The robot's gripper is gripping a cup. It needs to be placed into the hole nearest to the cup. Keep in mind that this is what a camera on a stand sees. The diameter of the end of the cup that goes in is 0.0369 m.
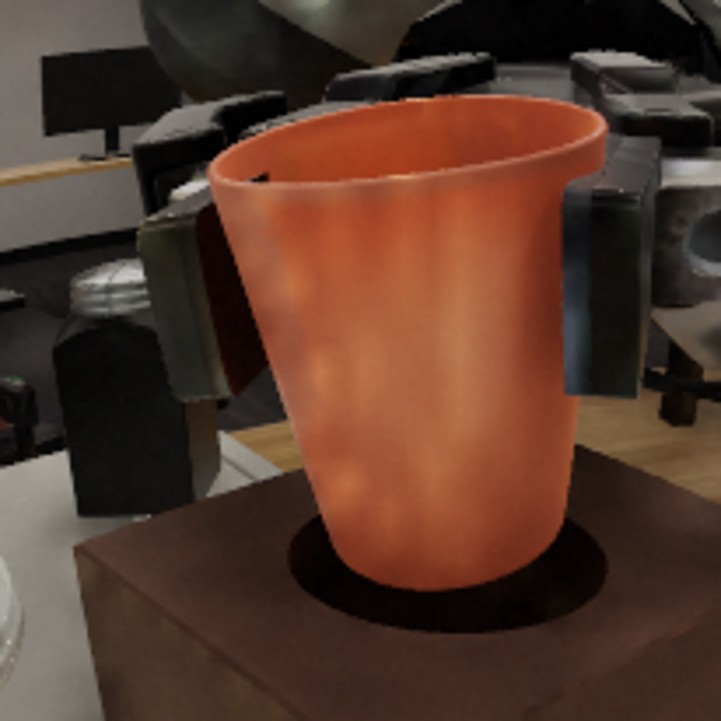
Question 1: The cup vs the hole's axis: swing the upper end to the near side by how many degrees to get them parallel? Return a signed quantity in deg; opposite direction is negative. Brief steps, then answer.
If it were straight, the cup would be seen about 65° from end-on
It's seen about 54° from end-on
Its upper end leans 65 - 54 = 11° to the near side, so its bottom points to the far side
So: -11

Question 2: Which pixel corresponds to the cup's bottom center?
(447, 524)

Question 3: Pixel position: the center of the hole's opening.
(448, 550)

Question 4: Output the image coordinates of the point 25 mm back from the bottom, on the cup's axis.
(429, 353)

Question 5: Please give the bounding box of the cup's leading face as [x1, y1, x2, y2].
[332, 462, 562, 597]

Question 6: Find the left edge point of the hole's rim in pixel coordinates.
(288, 544)

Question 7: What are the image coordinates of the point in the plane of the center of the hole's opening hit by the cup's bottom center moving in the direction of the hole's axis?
(446, 547)

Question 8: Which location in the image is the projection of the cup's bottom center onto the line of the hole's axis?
(450, 526)
